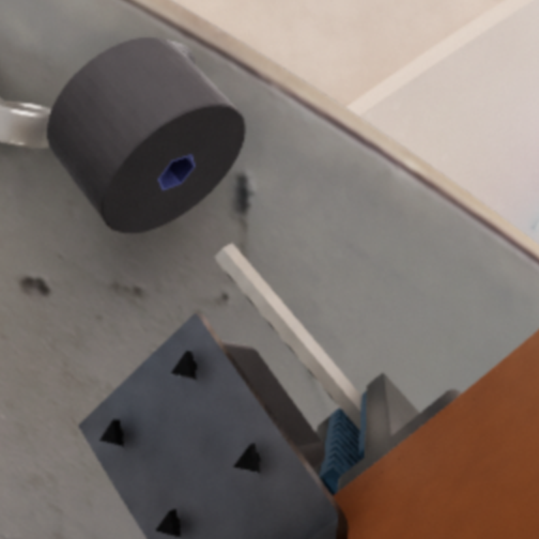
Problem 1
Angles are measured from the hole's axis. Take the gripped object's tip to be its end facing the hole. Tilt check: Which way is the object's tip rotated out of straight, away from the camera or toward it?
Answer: The tip is rotated 9° toward the camera.

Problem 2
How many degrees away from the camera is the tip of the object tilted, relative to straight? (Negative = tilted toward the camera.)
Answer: -9°

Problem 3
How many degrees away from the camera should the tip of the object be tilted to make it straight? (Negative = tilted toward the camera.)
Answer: 9°

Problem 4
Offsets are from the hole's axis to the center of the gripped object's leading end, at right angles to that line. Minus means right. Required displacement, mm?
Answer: -4 mm

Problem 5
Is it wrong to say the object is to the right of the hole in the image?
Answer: Yes

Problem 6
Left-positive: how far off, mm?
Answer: 4 mm

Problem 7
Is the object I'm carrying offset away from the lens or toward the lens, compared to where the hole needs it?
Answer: It's offset away from the lens.
